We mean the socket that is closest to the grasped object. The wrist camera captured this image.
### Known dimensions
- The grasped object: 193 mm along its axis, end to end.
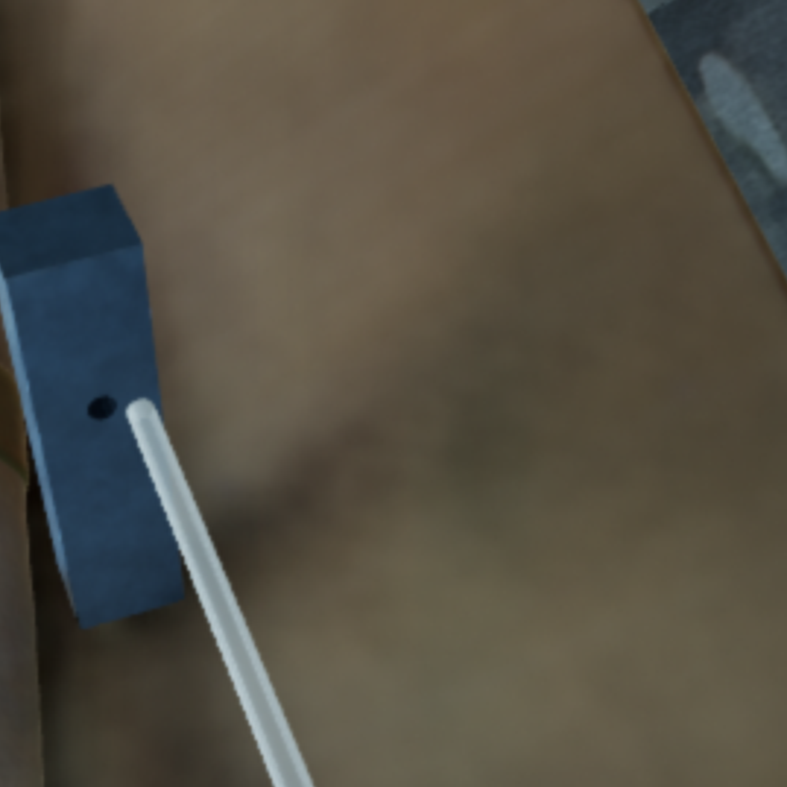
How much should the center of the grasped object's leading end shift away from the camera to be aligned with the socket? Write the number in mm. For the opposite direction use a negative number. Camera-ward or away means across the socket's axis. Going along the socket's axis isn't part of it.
3.6
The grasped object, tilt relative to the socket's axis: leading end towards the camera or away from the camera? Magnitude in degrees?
towards, 1°
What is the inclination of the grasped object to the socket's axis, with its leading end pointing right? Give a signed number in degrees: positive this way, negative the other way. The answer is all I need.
1
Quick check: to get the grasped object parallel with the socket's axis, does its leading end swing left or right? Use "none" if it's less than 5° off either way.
none
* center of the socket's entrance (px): (102, 408)
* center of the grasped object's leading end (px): (140, 409)
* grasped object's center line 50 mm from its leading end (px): (211, 583)
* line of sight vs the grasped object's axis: 44°
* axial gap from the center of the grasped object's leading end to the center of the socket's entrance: 9.0 mm
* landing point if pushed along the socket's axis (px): (128, 383)
